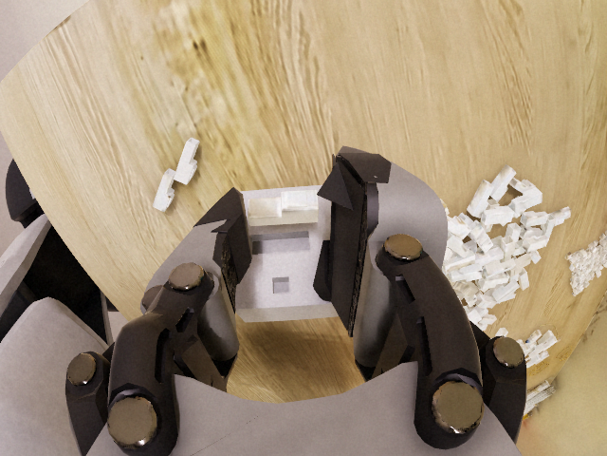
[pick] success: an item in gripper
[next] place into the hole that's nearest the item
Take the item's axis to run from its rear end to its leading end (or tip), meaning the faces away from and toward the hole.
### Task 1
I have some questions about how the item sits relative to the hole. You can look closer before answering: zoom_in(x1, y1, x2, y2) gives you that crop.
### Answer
zoom_in(200, 160, 340, 300)
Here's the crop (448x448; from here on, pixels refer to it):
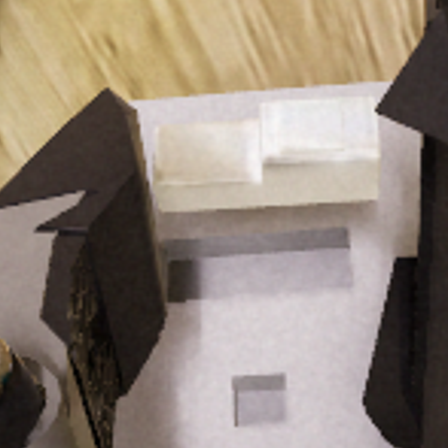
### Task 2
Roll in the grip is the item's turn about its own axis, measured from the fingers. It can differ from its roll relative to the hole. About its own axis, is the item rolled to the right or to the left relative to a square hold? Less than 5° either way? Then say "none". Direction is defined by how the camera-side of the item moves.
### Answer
none
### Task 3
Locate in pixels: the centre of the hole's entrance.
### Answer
(254, 264)
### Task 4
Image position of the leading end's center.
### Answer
(268, 176)
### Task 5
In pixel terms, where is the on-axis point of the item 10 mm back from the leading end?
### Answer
(262, 127)
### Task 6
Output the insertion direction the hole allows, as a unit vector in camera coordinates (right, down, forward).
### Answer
[0.03, 0.50, 0.86]
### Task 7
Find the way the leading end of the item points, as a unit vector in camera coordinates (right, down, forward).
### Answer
[0.01, 0.51, 0.86]
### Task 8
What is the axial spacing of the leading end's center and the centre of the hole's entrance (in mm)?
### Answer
21.4
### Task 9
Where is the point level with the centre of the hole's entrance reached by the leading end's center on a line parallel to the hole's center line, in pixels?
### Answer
(281, 259)
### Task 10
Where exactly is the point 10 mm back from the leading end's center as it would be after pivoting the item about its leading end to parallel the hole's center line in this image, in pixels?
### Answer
(260, 127)
